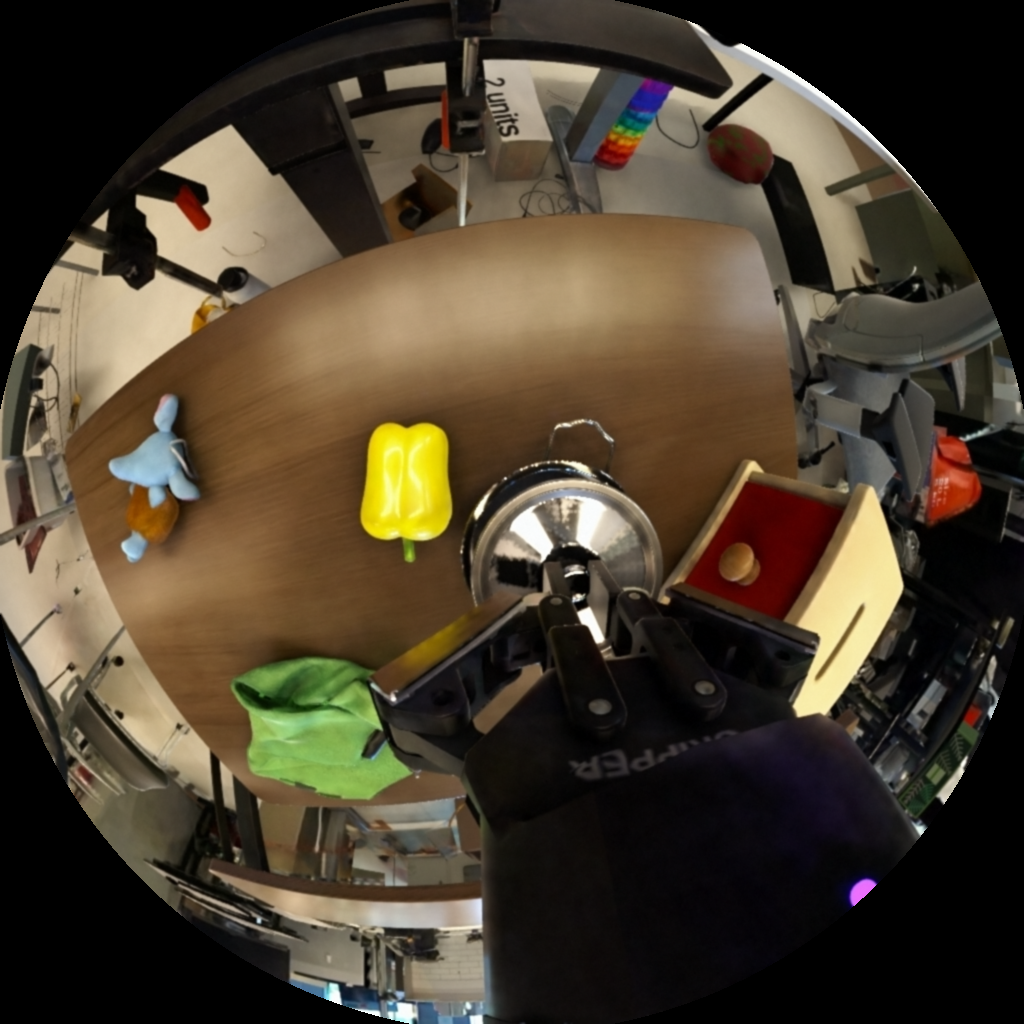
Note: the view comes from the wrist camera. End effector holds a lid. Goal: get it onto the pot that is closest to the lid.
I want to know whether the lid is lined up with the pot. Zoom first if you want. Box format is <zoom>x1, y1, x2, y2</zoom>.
<zoom>470, 400, 810, 740</zoom>
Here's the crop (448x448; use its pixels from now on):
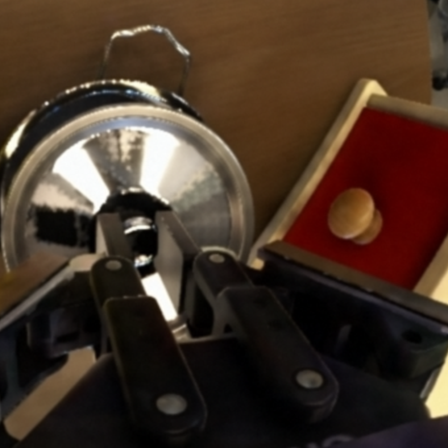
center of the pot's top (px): [113, 204]
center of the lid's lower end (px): [132, 233]
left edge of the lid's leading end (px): [19, 238]
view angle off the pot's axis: 27 deg
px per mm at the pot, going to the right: 2.4
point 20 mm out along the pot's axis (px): [128, 224]
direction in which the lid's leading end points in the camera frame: [-0.02, -0.07, 1.00]
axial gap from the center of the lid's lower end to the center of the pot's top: 15 mm
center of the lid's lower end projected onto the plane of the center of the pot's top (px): [121, 218]
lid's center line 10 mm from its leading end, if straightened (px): [140, 245]
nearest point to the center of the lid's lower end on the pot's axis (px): [124, 219]

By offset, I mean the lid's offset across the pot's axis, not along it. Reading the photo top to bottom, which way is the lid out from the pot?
Toward the bottom

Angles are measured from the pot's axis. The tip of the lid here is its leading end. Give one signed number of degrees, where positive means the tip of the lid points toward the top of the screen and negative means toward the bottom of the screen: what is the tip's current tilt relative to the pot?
-11

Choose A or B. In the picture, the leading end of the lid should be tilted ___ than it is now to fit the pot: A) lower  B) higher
B

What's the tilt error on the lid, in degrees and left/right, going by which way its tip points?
7° right

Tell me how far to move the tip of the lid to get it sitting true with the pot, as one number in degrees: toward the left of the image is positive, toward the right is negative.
7°

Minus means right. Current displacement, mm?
-3 mm
